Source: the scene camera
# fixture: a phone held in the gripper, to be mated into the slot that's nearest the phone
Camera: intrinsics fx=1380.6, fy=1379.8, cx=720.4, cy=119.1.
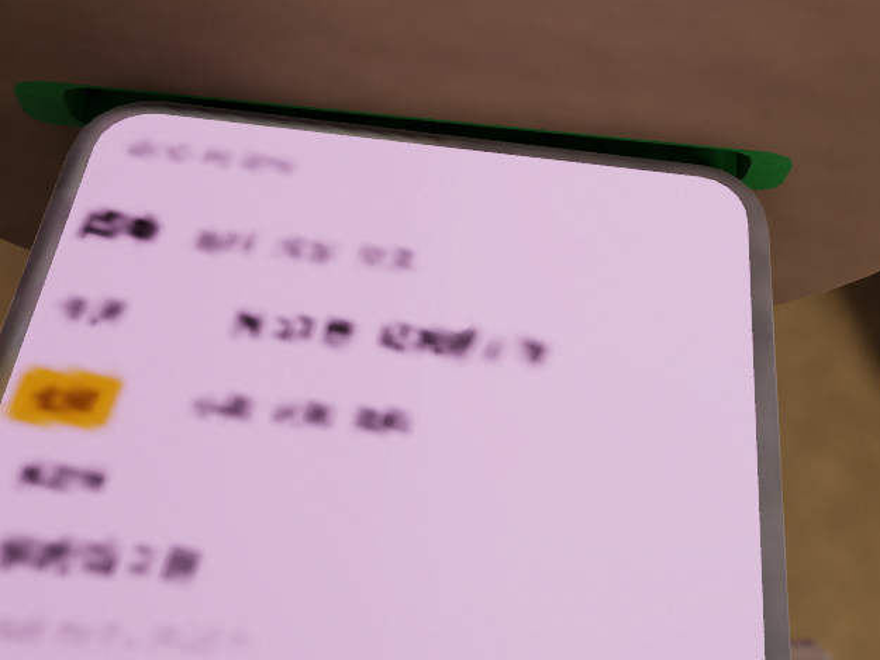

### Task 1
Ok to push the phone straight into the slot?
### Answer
No. Swing the phone's tail end 13.2° away from the viewer, pivoting on its leading end. Move the phone 2.2 mm to the left and 2.3 mm away from the viewer. Then guide it straight in.
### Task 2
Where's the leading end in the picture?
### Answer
[440, 147]
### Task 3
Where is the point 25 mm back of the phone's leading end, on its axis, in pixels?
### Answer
[412, 334]
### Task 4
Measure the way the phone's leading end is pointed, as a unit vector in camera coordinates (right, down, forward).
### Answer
[-0.02, -0.76, 0.65]
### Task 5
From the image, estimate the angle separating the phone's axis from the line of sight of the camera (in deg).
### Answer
50.9
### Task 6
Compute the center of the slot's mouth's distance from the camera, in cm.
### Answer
16.4 cm
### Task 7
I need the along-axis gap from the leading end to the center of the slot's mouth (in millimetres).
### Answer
1.9
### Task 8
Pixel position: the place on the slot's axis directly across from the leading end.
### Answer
[420, 153]
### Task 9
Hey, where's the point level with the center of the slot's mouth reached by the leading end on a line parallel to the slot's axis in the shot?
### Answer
[442, 132]
